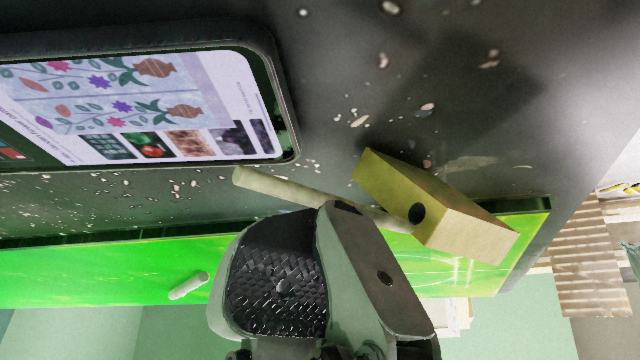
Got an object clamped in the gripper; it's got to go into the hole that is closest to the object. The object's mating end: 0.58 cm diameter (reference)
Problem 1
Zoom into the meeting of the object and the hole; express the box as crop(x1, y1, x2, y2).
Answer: crop(360, 160, 460, 260)
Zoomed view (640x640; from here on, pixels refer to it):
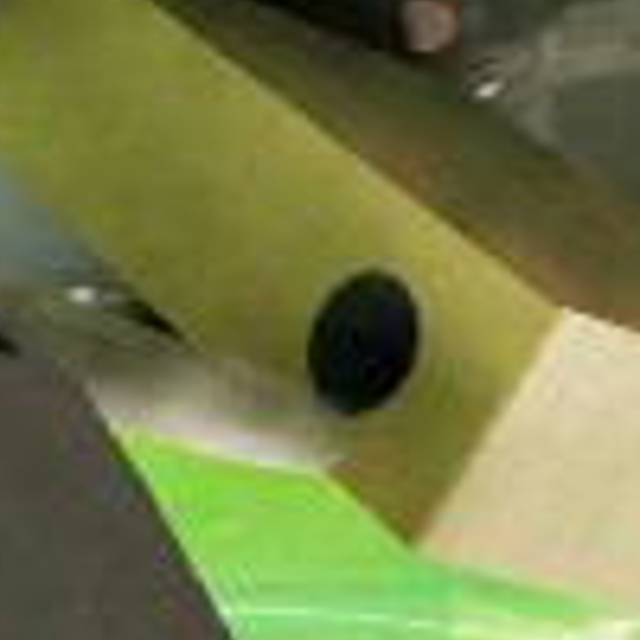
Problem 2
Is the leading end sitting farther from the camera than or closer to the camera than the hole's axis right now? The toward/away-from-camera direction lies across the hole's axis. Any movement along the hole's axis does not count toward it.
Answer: closer
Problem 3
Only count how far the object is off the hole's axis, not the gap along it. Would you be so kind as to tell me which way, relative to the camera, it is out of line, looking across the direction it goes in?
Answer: Toward the camera
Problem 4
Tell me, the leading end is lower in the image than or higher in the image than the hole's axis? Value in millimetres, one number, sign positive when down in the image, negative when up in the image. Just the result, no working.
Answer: +6
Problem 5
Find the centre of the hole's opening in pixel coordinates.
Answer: (362, 342)
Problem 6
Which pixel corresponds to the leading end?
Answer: (337, 441)
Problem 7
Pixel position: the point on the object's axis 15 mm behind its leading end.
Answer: (150, 384)
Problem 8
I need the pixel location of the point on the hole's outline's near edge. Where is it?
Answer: (412, 356)
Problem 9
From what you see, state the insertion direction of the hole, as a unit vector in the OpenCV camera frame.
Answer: [0.81, 0.27, 0.52]
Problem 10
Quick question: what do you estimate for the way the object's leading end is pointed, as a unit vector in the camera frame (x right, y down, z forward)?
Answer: [0.81, 0.28, 0.52]
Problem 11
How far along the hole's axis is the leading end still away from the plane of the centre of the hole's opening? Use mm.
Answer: 2 mm
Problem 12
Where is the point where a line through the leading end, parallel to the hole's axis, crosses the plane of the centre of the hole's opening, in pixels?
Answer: (355, 446)
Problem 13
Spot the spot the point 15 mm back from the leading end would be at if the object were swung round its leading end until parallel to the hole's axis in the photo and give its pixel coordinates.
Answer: (150, 386)
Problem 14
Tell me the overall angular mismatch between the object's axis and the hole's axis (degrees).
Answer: 1
